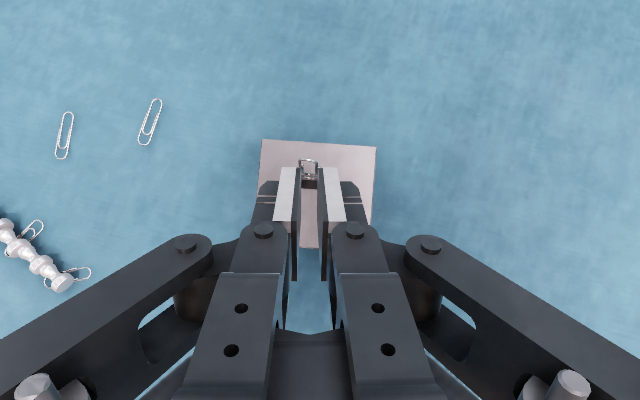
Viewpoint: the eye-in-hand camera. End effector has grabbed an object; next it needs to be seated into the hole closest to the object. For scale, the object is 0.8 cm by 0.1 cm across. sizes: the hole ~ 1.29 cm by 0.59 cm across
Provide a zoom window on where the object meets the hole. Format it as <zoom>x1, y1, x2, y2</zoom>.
<zoom>250, 130, 350, 230</zoom>
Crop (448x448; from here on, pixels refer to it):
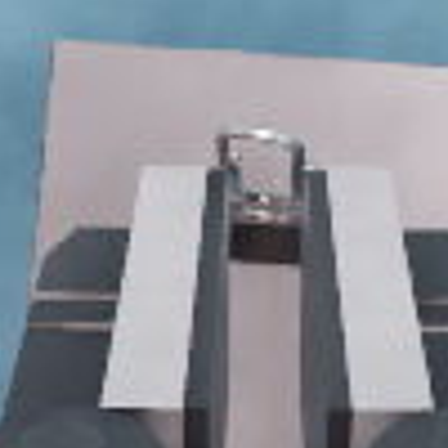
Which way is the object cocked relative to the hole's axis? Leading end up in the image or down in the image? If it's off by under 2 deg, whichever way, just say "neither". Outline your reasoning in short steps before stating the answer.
Leading end at [264, 215]
20 mm back along its center line: [264, 160]
If it were straight, that would be at [240, 184]
The difference has a component of 23.7 px up in the image
At about 12.57 px/mm, that's 23.7 / 12.57 = 1.9 mm
Its back end leans asin(1.9 / 20) = 5° that way, so its leading end points down in the image
So: Down
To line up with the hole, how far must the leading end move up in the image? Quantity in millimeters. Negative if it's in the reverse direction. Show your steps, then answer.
Leading end at [264, 215], hole at [272, 234]
Gap along the axis ≈ 12.7 mm
Pushed straight in, it lands at [277, 232]
Its miss has a component of 2.7 px up in the image
Scale that way ≈ 10.16 px/mm
Offset = 2.7 / 10.16 = 0.3 mm
So: -0.3
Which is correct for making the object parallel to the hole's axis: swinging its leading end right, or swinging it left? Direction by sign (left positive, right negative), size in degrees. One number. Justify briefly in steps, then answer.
Leading end at [264, 215]
20 mm back along its center line: [264, 160]
If it were straight, that would be at [240, 184]
The difference has a component of 23.7 px right
At about 12.61 px/mm, that's 23.7 / 12.61 = 1.9 mm
Its back end leans asin(1.9 / 20) = 5° that way, so its leading end points left
So: -5
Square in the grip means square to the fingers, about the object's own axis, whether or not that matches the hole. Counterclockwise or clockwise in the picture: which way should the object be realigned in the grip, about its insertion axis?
counterclockwise
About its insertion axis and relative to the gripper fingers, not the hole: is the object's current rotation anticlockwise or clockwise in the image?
clockwise
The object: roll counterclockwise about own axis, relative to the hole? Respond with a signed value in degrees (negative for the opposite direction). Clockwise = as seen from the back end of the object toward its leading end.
-6
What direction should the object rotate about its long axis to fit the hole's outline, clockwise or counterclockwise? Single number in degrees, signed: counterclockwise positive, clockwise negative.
6
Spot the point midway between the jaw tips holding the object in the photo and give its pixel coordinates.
[265, 314]
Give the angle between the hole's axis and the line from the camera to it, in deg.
8 deg
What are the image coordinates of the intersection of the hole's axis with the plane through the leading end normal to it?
[259, 218]
